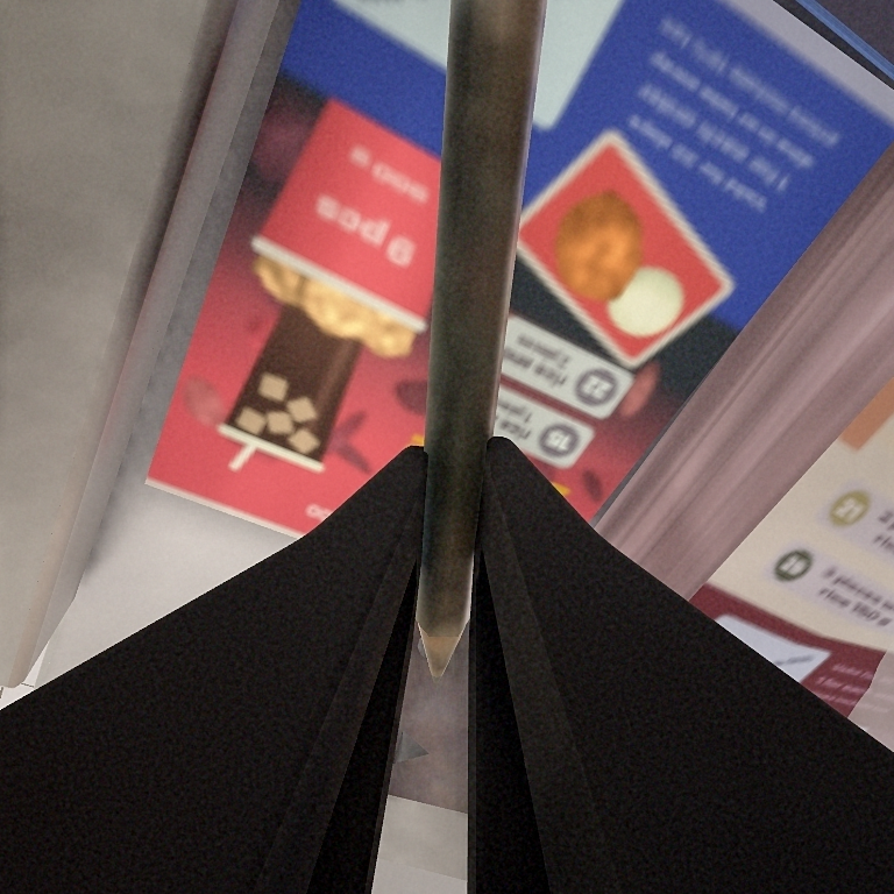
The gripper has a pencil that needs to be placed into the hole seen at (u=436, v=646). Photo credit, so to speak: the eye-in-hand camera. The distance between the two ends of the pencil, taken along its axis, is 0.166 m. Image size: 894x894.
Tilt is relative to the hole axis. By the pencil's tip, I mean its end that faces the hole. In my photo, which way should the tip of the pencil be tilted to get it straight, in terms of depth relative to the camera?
Away from the camera

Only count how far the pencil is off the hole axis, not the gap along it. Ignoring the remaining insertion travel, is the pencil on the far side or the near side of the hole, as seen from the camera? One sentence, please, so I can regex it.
It is on the near side.

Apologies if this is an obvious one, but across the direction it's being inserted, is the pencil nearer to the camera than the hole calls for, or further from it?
nearer
